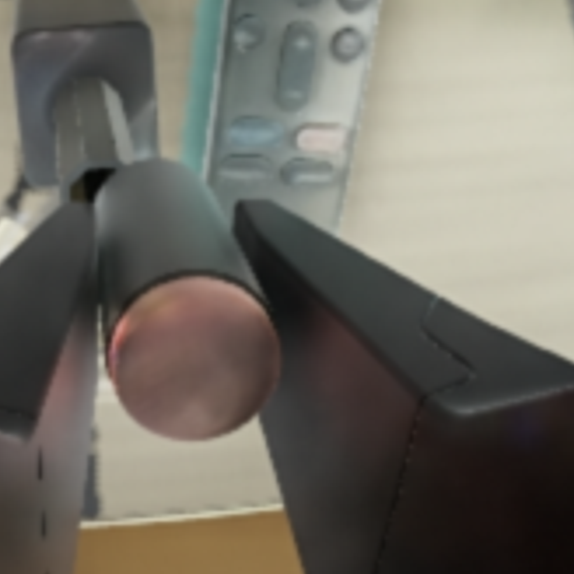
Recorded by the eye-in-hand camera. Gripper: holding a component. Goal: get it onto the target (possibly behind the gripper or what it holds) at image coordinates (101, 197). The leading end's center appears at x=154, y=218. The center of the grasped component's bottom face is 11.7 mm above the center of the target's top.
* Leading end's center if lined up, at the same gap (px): x=107, y=233
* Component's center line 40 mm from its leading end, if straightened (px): x=203, y=396
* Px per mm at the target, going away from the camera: 6.1

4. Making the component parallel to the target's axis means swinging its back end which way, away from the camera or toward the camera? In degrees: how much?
Away, 10 deg

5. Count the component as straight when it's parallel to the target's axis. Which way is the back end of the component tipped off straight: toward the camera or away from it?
The back end is tipped toward the camera.

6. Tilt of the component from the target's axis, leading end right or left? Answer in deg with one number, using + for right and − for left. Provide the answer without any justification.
0
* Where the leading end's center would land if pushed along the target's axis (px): x=145, y=183
